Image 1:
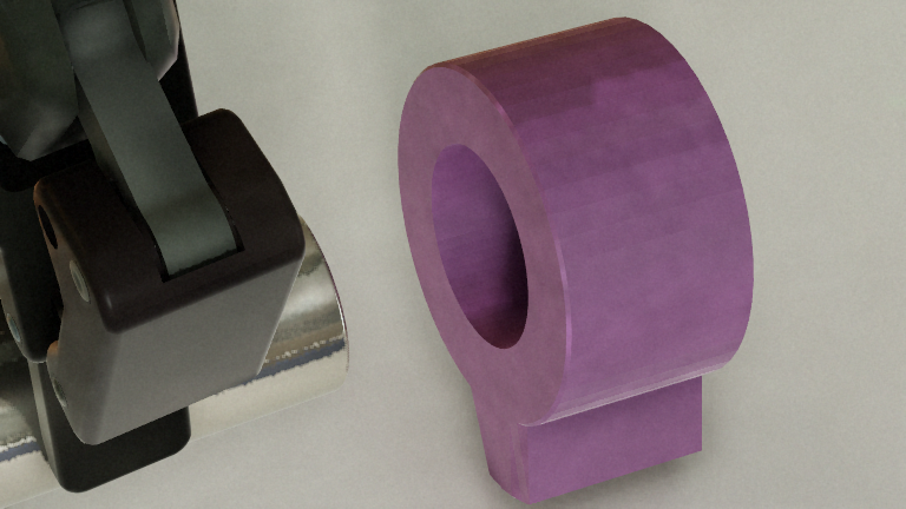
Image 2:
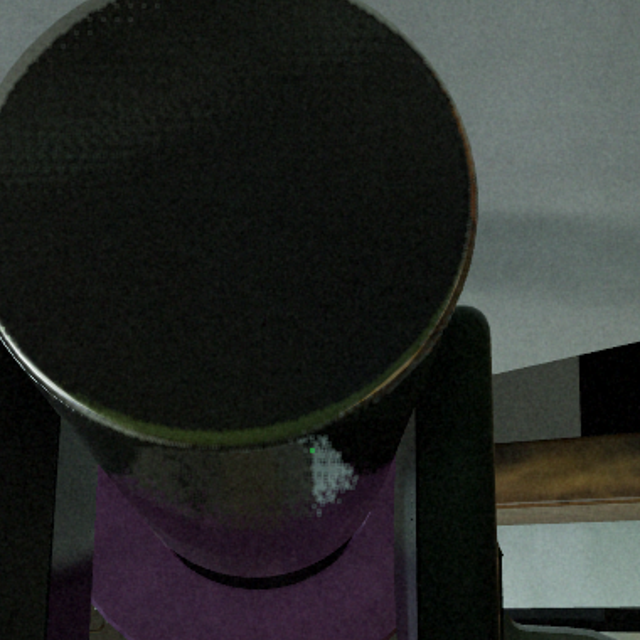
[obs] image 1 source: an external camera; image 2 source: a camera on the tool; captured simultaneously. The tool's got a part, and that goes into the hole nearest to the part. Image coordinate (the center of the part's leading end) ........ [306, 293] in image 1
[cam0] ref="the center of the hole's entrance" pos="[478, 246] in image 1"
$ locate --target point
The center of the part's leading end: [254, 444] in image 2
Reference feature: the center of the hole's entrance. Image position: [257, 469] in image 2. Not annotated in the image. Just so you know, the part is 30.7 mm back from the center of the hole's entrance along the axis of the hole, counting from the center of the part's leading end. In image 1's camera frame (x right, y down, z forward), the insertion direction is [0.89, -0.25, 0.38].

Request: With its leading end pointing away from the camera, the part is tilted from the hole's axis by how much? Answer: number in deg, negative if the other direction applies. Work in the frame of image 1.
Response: -2

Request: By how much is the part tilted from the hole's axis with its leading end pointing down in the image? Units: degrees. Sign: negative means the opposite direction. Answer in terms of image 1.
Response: -3

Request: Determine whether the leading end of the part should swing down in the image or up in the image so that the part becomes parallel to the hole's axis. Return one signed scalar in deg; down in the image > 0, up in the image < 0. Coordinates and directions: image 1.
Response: 3

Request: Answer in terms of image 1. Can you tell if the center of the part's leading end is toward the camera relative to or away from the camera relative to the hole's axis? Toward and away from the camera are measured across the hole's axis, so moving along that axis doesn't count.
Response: toward

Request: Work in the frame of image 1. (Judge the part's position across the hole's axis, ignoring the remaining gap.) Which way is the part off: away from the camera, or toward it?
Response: toward

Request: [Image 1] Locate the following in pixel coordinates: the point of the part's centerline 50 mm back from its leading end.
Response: [10, 393]

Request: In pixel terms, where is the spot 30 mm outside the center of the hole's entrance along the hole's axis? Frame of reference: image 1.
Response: [309, 293]

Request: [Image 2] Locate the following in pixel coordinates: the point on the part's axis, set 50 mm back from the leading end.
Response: [238, 332]

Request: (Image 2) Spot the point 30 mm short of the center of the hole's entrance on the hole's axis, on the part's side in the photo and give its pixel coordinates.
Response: [256, 440]

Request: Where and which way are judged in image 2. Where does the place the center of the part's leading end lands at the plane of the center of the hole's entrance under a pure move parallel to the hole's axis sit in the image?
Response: [256, 473]

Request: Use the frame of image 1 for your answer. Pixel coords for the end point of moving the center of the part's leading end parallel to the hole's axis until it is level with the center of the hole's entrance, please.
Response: [479, 244]
